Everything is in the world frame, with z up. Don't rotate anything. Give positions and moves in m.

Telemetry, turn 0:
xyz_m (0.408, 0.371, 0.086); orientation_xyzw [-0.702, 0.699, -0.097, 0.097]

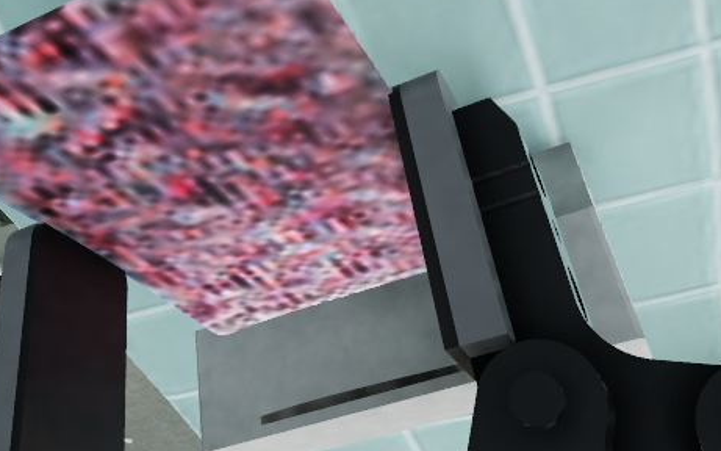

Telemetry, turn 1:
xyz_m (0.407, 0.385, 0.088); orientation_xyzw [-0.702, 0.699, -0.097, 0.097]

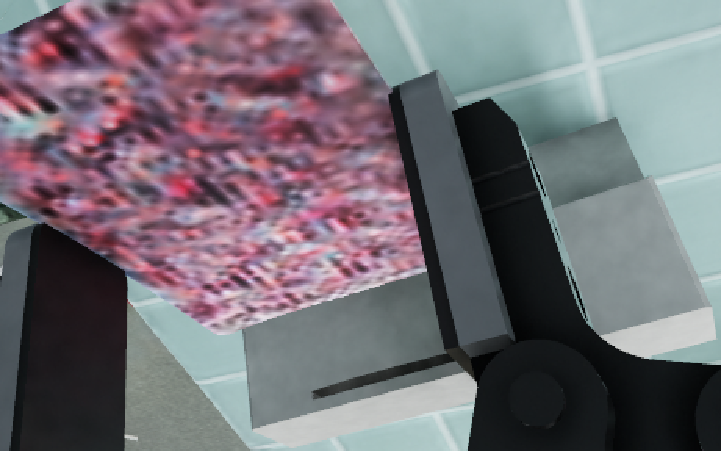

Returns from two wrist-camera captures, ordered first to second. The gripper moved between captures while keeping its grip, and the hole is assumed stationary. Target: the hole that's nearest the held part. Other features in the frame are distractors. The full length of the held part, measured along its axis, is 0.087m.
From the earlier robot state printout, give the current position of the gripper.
(0.407, 0.385, 0.088)

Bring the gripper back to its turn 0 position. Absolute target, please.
(0.408, 0.371, 0.086)

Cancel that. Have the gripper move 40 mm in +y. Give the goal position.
(0.407, 0.425, 0.088)
